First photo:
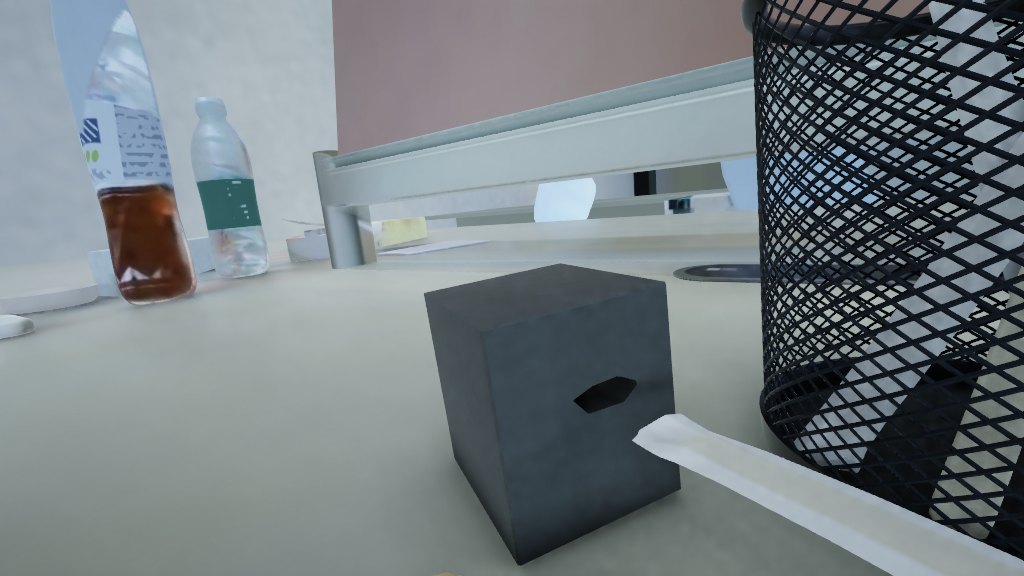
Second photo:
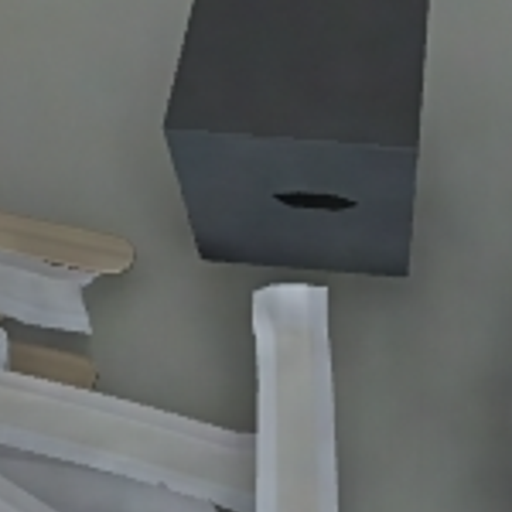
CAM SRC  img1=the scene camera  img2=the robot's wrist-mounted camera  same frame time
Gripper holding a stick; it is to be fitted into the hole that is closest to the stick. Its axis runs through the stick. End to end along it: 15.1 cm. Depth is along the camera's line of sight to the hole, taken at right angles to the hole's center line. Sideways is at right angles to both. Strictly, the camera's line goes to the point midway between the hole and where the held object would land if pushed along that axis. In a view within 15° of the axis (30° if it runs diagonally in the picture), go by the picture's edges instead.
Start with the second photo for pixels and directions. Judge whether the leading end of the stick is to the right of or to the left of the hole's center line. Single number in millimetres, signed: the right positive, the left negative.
-1.7
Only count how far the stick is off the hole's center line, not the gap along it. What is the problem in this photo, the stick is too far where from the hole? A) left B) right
A
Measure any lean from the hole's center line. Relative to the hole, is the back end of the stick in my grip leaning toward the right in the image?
Yes
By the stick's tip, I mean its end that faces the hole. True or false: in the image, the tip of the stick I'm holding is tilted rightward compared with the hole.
False
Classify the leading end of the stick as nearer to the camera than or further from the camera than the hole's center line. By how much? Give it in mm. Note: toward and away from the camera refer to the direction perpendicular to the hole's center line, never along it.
0.4 mm nearer
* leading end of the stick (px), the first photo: x=653, y=427
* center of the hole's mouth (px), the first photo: x=606, y=393
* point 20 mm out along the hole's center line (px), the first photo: x=692, y=444
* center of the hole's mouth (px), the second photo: x=314, y=200
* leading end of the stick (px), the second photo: x=290, y=286
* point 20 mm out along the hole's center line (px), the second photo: x=296, y=327
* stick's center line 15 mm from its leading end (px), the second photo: x=292, y=391
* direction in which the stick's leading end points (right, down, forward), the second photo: [-0.06, -0.81, 0.59]
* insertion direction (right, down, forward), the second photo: [0.09, -0.80, 0.60]
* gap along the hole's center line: 14.2 mm
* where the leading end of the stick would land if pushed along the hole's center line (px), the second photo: x=303, y=198
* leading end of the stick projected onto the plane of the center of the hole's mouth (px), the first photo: x=598, y=393
